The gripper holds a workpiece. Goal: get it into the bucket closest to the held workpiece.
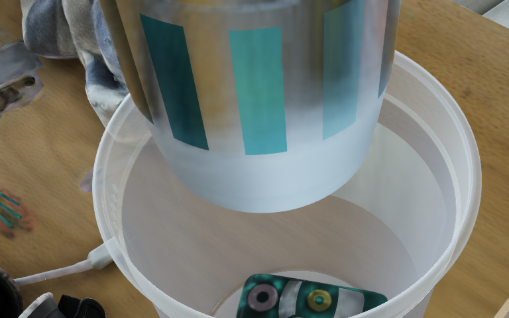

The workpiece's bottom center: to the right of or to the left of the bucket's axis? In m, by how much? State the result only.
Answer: Left, 0.0048 m
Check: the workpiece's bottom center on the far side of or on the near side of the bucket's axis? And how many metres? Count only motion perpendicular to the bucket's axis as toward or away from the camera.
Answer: Far side, 0.0107 m
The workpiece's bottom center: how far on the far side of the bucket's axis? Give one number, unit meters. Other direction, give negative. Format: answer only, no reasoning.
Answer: 0.0107
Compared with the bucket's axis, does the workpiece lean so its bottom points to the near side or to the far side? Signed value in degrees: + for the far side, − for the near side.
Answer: -1
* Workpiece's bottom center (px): (265, 129)
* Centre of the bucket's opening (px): (283, 159)
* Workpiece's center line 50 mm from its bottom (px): (255, 6)
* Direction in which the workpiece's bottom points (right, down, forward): [0.06, 0.61, 0.79]
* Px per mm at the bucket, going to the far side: 2.7
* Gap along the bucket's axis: 0.0021 m
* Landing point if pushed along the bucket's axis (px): (265, 133)
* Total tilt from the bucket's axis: 1 degree
